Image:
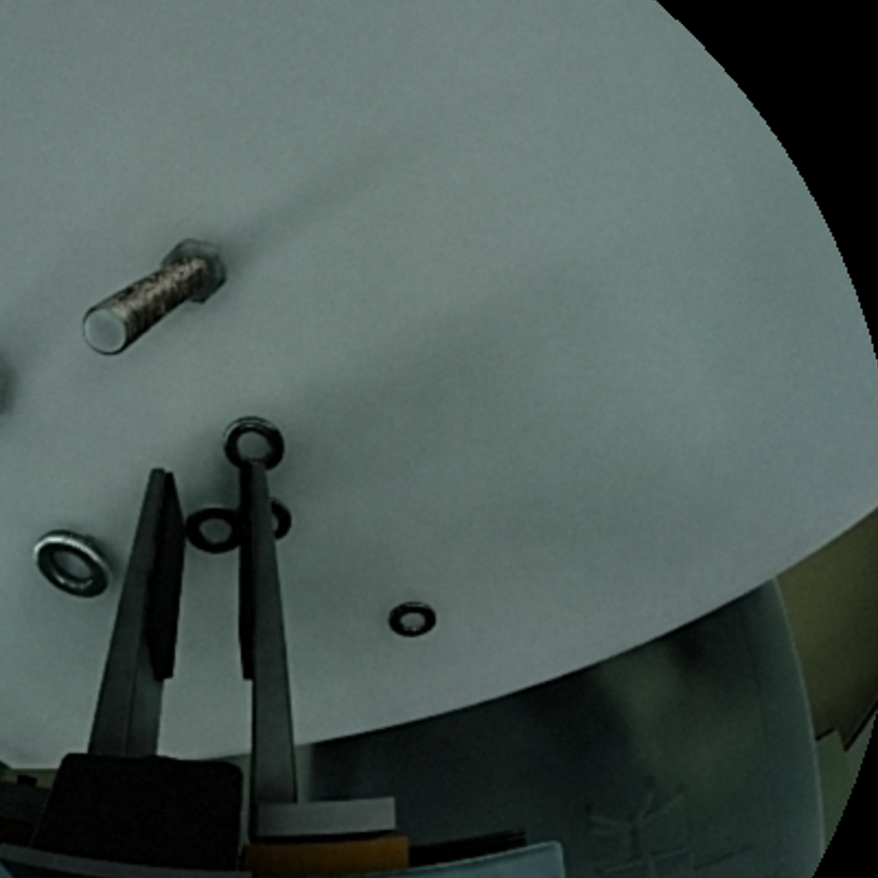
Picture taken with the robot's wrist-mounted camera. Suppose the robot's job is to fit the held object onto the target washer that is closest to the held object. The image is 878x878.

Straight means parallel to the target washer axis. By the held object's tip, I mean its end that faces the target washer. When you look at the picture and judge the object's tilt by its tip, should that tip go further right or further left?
The tip should go further right.
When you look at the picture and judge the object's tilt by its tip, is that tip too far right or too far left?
The tip is too far left.
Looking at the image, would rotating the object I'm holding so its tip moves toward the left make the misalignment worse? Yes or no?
Yes
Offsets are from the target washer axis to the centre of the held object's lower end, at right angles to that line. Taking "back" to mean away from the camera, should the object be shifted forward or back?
back
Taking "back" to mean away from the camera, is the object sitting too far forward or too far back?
too far forward
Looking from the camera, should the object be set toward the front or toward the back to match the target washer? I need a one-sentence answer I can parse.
It should be set toward the back.
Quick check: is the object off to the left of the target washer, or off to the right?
It's off to the left.
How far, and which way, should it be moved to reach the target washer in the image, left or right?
14.4 mm right
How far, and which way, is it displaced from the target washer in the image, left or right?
14.4 mm left
